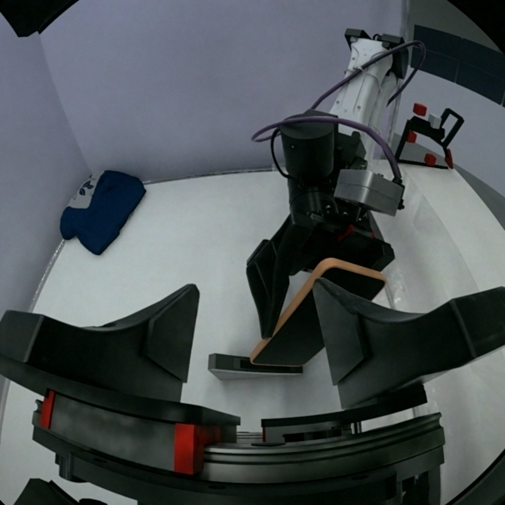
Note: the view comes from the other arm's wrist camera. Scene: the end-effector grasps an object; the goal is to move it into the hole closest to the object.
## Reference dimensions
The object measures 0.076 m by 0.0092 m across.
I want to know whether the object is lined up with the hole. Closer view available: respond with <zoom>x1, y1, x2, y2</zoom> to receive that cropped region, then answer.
<zoom>170, 200, 430, 460</zoom>
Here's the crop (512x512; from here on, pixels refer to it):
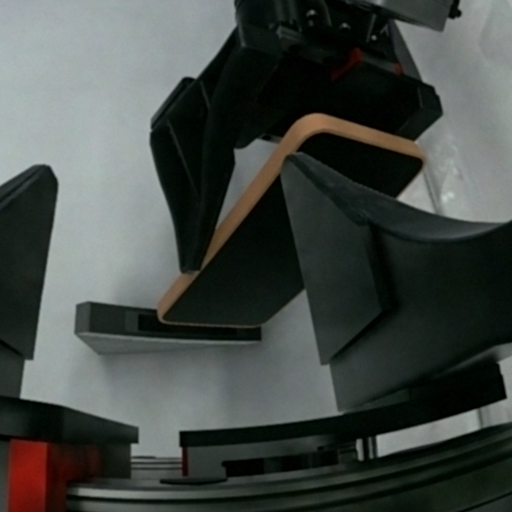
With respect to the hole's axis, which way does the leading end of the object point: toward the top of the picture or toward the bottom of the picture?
down
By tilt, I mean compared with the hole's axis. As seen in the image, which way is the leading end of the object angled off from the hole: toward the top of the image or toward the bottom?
bottom
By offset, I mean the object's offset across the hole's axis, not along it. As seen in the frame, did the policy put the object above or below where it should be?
Above
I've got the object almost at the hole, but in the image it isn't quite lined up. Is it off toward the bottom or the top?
top
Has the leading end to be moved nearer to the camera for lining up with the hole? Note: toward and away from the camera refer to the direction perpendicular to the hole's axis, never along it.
no
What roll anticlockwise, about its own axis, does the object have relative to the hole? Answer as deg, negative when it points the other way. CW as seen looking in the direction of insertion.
-2
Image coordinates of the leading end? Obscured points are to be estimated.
(209, 319)
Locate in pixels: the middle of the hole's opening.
(190, 326)
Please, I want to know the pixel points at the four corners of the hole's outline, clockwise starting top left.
(138, 313), (236, 320), (236, 335), (137, 330)
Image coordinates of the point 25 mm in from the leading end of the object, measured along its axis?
(228, 301)
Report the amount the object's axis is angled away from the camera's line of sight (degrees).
39
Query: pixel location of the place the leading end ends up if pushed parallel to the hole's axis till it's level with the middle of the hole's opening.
(187, 323)
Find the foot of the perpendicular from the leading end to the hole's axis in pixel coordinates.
(212, 322)
